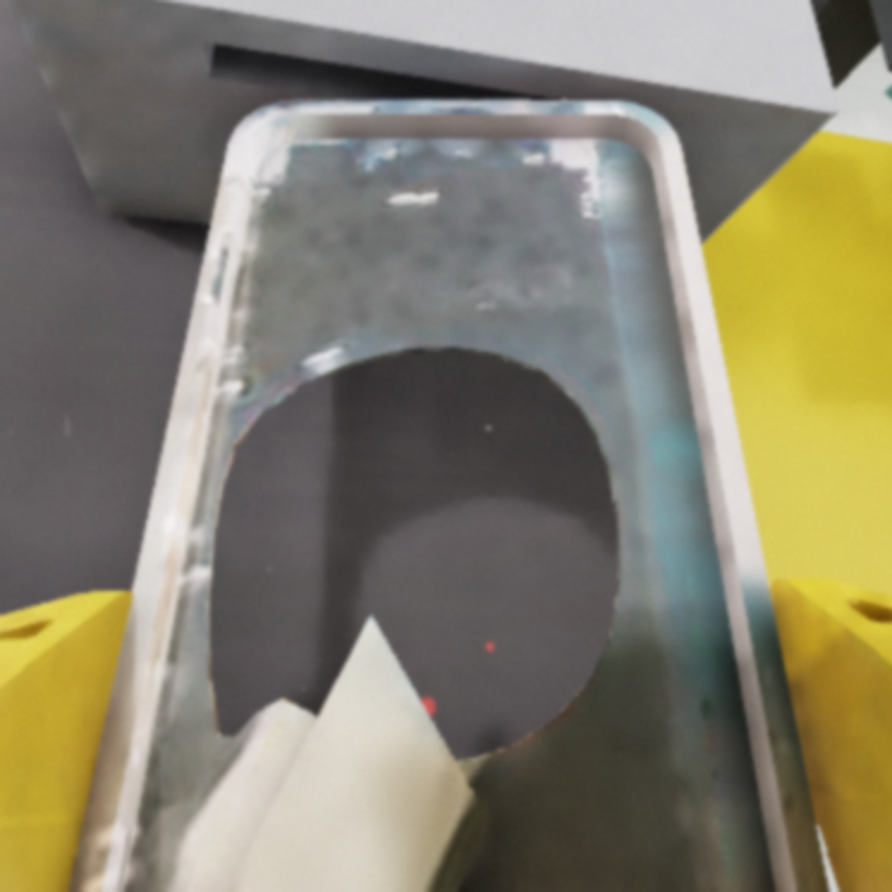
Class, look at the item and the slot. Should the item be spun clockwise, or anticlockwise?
clockwise

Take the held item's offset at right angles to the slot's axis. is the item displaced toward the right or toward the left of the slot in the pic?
toward the right

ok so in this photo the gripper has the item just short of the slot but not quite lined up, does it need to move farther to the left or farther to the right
farther to the left

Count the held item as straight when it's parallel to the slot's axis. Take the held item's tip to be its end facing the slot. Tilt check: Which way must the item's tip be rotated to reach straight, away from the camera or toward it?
The tip must be rotated 6° toward the camera.
